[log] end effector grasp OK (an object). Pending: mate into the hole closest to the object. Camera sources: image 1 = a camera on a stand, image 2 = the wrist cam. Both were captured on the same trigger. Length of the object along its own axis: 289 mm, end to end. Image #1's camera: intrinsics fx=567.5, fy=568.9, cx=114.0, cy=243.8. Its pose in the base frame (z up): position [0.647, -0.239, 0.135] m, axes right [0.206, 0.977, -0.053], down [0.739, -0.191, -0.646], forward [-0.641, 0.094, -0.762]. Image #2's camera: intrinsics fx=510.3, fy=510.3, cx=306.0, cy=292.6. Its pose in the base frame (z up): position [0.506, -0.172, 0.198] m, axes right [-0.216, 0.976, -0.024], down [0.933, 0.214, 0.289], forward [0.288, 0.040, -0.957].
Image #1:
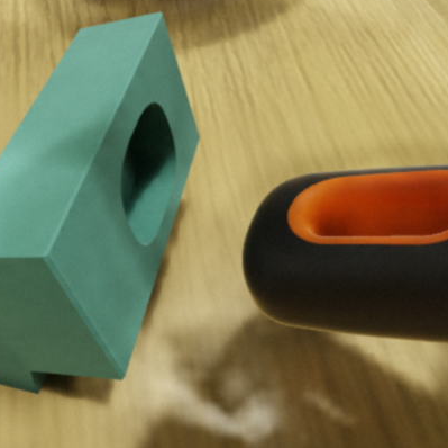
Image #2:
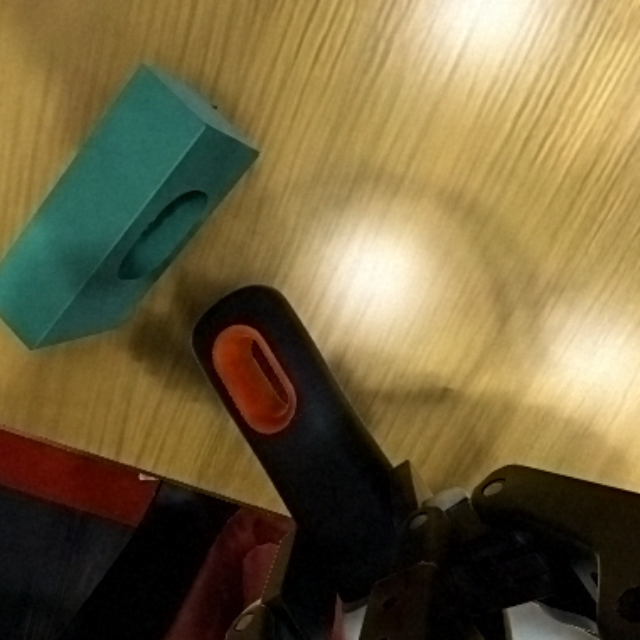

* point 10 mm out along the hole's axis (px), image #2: [184, 258]

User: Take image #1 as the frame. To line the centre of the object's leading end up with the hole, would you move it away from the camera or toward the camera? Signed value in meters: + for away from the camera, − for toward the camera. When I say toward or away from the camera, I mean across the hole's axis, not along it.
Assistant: -0.0068
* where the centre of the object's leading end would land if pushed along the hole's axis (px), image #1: [164, 243]

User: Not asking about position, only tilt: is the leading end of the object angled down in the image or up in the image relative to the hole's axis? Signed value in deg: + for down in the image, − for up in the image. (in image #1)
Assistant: -5

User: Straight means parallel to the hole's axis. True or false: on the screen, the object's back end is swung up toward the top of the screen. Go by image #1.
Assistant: False
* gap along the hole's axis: 0.0237 m
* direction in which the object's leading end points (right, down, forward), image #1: [-0.80, -0.08, 0.59]
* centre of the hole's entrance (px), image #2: [163, 236]
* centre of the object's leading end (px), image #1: [256, 241]
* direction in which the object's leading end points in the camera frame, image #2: [-0.56, -0.82, 0.14]
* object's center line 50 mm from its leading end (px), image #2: [302, 423]
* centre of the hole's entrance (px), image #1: [151, 171]

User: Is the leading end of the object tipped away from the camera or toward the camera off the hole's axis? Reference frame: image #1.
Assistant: away

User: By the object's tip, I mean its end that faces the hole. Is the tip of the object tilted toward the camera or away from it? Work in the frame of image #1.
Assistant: away
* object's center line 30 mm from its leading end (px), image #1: [391, 252]
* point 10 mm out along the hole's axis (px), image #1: [189, 168]
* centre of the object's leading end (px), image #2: [223, 300]
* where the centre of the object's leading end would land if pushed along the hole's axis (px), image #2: [177, 254]
